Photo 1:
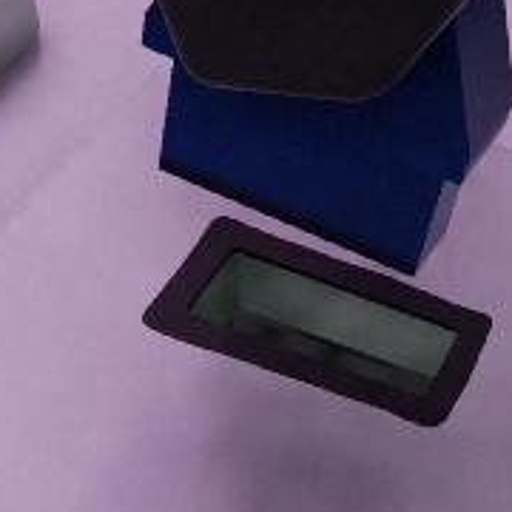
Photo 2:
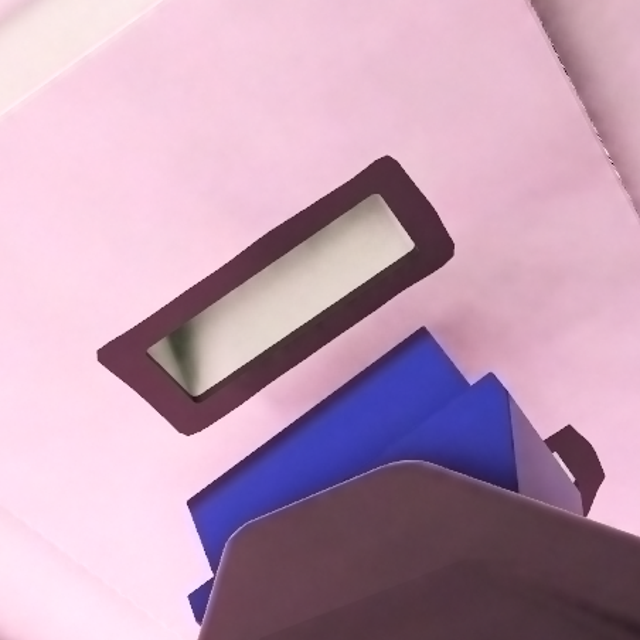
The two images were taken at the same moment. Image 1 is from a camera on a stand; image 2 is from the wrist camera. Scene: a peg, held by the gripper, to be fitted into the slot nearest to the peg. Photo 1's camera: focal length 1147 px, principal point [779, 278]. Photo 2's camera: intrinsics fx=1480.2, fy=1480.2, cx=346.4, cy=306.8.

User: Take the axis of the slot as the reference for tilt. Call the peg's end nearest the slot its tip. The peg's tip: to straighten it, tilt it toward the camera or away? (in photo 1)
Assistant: Away, by 11°.
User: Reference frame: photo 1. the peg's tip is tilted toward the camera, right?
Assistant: yes
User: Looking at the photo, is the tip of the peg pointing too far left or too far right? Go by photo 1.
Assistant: It's pointing too far left.
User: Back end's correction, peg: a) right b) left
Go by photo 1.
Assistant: b
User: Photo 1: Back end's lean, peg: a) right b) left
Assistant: a
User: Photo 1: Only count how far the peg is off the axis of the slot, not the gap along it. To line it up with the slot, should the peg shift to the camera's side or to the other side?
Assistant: the camera's side
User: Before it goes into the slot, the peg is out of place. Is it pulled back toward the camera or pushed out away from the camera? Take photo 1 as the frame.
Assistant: Pushed out
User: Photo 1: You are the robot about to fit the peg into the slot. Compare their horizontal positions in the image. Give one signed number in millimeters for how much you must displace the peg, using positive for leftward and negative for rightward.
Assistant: -1.4 mm
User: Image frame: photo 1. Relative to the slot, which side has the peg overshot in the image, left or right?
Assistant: Left
